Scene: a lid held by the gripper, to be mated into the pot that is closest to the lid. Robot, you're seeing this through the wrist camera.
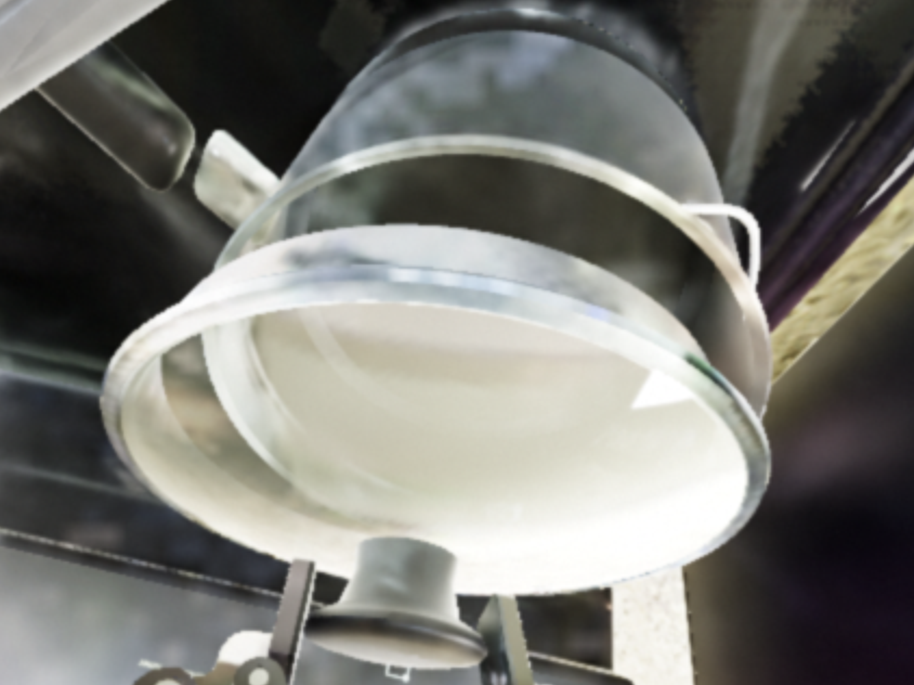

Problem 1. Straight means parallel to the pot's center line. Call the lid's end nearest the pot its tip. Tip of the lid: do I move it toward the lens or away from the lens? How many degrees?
Away from the lens, 5°
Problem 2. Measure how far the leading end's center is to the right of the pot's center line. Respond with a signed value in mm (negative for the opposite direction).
-9.0
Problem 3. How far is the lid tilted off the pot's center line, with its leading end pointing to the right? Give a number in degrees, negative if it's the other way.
-4
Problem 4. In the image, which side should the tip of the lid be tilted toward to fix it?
Right
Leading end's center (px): (424, 457)
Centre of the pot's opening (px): (452, 434)
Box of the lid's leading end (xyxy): [160, 224, 720, 547]
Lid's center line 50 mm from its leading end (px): (407, 582)
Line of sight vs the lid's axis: 59°
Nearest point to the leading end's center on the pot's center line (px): (447, 461)
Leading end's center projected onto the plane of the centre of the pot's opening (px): (430, 430)
